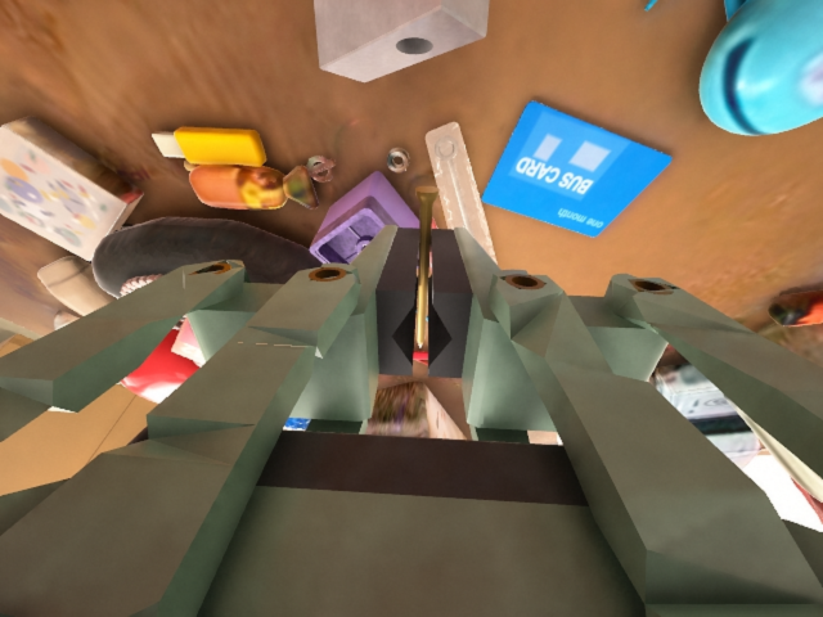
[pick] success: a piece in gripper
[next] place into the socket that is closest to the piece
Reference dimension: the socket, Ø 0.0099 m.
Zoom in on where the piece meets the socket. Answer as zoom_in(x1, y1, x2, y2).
zoom_in(250, 0, 580, 330)
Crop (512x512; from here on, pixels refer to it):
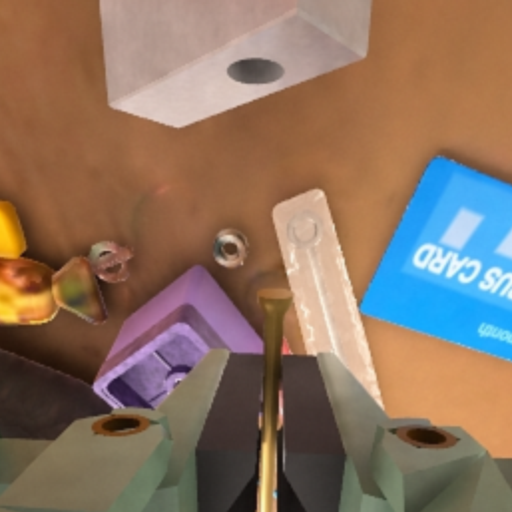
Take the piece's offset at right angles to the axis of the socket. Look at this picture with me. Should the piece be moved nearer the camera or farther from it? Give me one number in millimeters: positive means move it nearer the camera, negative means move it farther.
-3.1 mm
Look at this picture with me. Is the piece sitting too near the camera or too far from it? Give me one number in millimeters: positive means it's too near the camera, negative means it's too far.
+3.1 mm
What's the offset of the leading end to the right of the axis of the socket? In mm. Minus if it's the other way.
4.4
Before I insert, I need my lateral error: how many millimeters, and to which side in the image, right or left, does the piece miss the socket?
4.4 mm, right
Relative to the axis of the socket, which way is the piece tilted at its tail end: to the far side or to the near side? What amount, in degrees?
16° to the far side
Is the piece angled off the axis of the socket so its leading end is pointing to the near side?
yes
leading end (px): (275, 293)
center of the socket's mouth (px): (255, 72)
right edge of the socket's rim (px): (284, 72)
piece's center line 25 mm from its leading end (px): (270, 407)
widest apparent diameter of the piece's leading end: 37 px
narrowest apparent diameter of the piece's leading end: 11 px
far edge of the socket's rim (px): (256, 84)
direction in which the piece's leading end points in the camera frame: [0.01, -0.79, -0.61]
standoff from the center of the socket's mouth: 35.1 mm
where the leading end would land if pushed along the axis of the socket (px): (282, 63)
